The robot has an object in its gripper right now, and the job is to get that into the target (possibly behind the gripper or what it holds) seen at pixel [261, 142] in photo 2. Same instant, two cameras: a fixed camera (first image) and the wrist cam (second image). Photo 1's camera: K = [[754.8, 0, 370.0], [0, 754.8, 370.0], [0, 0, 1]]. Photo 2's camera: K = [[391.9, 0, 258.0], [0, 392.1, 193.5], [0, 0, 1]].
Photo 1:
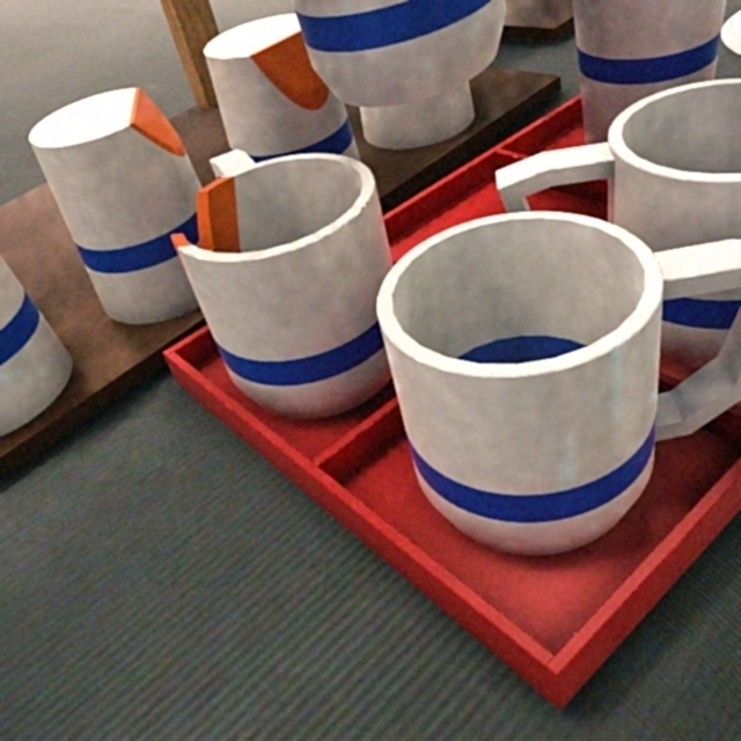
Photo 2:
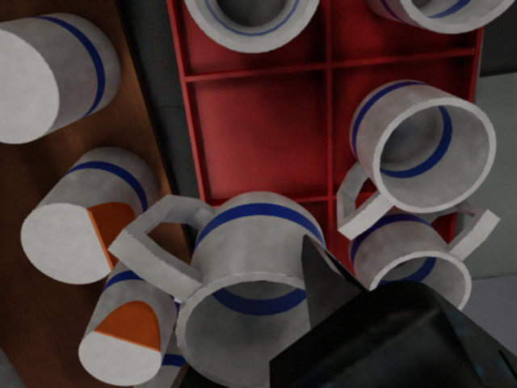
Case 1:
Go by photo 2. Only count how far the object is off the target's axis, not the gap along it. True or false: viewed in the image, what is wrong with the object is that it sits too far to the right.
False
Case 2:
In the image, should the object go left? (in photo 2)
No
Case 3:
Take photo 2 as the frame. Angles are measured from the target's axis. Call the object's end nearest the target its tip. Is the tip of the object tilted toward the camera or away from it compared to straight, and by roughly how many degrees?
Toward the camera, 4°
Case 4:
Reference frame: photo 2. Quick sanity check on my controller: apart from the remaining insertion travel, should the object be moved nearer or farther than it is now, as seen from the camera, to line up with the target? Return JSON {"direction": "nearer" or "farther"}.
{"direction": "nearer"}
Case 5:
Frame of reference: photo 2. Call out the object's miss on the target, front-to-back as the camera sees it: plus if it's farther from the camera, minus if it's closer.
+25 mm
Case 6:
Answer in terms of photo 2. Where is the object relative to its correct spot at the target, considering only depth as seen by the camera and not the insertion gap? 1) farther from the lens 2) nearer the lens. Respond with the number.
1
